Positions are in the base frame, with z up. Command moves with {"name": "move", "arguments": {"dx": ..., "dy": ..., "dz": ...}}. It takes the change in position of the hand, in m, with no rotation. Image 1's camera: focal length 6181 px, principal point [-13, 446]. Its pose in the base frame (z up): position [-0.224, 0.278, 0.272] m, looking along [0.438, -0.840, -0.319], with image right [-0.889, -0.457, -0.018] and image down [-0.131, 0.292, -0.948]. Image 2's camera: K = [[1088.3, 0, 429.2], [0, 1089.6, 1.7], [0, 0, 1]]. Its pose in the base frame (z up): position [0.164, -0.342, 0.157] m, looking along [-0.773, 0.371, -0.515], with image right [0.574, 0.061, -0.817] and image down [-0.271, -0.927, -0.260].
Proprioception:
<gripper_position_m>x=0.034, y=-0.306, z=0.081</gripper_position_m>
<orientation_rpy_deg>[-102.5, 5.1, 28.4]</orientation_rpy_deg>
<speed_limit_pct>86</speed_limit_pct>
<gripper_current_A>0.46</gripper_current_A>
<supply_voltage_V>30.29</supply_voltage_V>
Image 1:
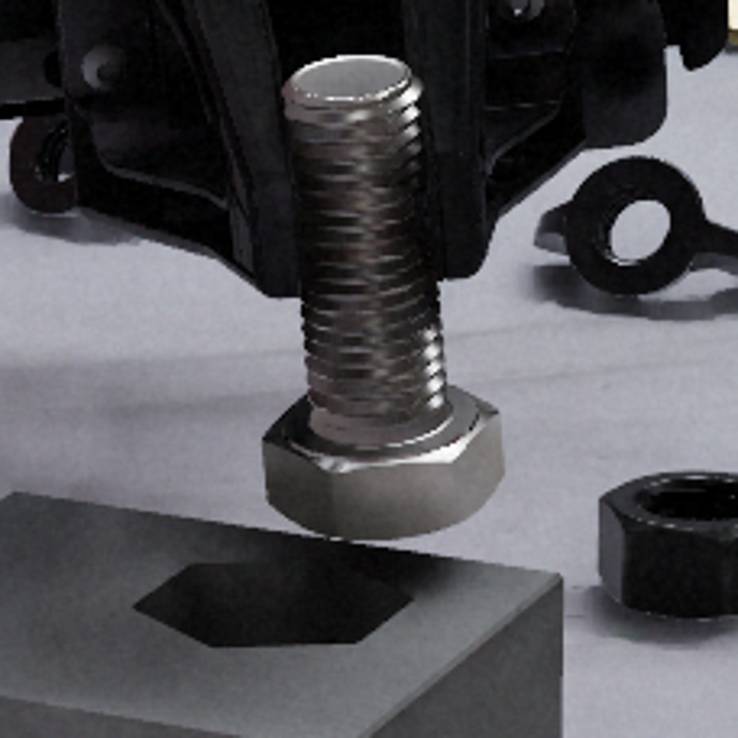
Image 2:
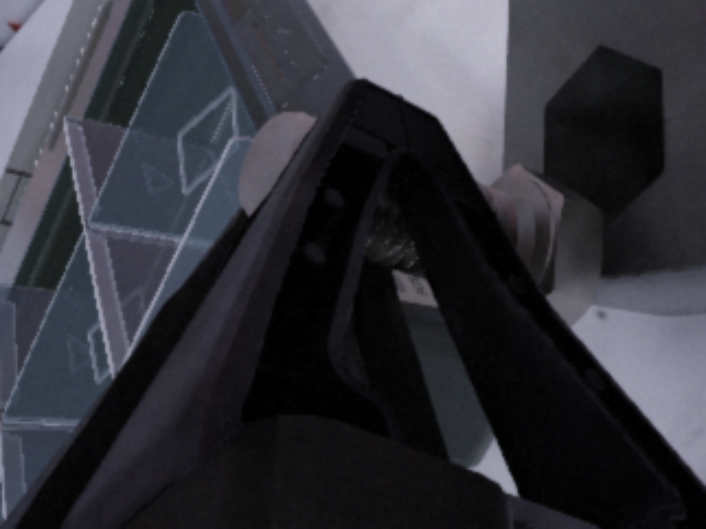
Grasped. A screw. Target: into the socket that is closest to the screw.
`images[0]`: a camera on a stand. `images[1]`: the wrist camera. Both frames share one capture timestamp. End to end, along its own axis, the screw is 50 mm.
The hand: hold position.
{"name": "move", "arguments": {"dx": 0.000, "dy": 0.000, "dz": 0.000}}
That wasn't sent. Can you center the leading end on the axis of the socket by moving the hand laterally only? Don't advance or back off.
{"name": "move", "arguments": {"dx": 0.004, "dy": 0.021, "dz": 0.000}}
